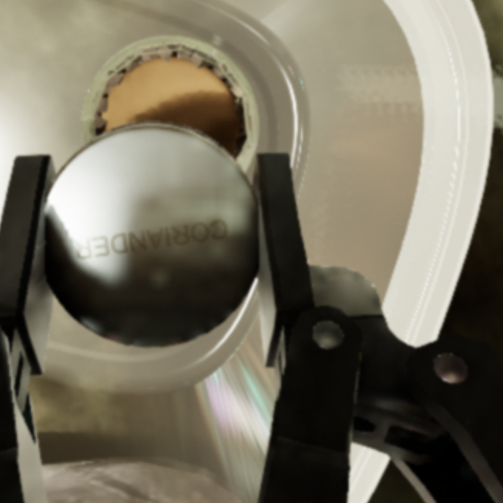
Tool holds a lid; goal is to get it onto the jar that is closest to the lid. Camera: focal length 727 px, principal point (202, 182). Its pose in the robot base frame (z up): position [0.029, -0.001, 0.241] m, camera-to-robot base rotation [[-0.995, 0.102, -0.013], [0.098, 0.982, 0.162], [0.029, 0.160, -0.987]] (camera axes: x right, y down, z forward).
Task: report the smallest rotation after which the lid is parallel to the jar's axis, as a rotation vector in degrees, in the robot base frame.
[-4, 0, 0]
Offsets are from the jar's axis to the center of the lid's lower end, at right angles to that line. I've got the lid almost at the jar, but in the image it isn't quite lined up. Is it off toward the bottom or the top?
bottom
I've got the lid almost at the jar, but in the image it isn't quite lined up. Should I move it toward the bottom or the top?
top
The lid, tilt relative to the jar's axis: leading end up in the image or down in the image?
down
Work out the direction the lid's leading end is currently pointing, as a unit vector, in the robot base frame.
[0.01, 0.07, -1.00]
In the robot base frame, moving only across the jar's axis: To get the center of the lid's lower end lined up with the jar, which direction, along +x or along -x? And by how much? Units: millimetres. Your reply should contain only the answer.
-x, 5.4 mm
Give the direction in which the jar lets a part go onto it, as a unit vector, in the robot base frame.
[0.00, 0.00, -1.00]
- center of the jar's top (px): (169, 131)
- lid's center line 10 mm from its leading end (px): (151, 234)
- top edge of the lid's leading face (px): (152, 120)
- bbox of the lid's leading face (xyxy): [47, 121, 258, 330]
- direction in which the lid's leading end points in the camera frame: [-0.03, -0.09, 1.00]
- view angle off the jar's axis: 5.3 degrees
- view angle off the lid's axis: 9.1 degrees
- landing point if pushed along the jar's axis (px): (154, 223)
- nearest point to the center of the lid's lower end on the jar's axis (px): (169, 133)
